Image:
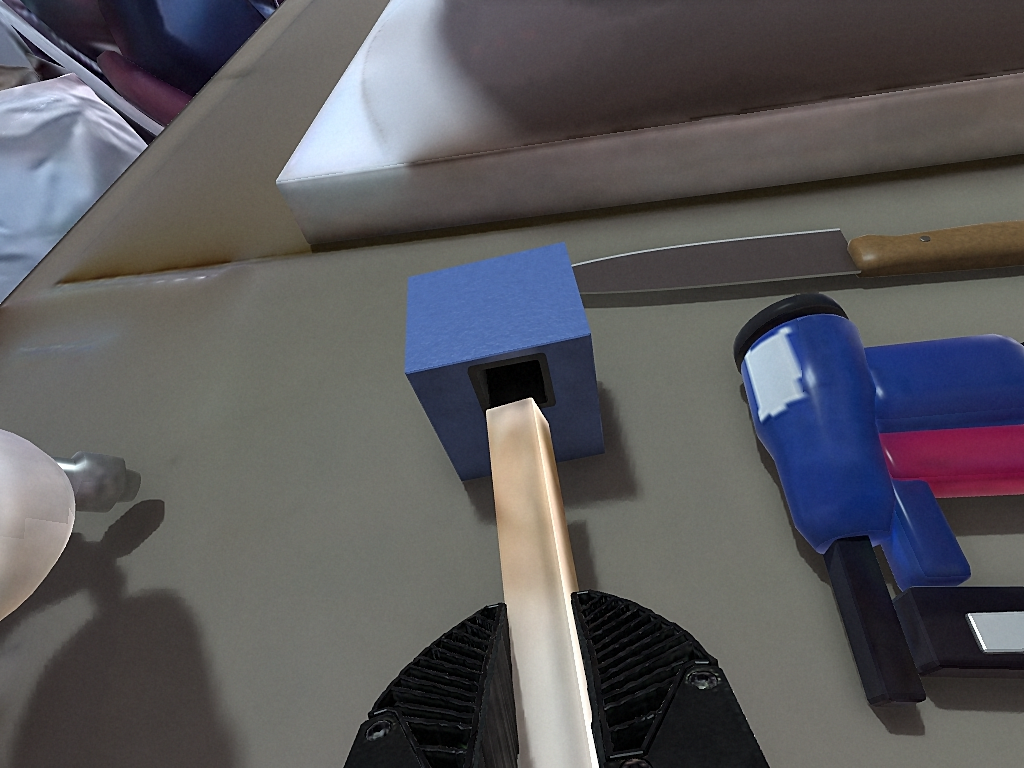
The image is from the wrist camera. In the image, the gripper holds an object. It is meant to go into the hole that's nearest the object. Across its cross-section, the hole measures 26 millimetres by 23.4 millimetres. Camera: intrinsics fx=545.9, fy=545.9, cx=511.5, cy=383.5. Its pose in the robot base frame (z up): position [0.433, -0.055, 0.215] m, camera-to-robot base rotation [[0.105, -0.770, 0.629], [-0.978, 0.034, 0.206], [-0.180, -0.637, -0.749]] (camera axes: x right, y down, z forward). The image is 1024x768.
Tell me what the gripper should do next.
Tilt the object's rear end 5° toward the viewer, pivoting on its leading end. Turn it 10° clockwise, as seen from its rear end. Then push it straight in.
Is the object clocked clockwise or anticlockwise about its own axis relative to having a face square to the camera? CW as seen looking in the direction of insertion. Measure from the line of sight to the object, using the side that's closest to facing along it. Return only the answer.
Anticlockwise
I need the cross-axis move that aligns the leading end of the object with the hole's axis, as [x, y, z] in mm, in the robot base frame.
[0.0, 0.1, -0.9]
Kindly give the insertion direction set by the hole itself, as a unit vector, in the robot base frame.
[0.98, 0.21, 0.00]
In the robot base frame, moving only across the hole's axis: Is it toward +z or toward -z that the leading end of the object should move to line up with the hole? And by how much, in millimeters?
-z, 0.9 mm
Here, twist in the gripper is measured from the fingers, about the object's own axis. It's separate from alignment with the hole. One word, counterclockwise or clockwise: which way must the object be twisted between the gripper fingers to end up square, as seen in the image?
clockwise
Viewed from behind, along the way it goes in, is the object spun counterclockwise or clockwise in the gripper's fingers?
counterclockwise
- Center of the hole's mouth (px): (513, 387)
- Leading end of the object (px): (517, 415)
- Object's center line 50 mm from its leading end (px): (536, 551)
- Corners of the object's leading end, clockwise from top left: (484, 409), (531, 394), (548, 421), (504, 434)
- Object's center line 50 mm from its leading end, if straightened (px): (535, 546)
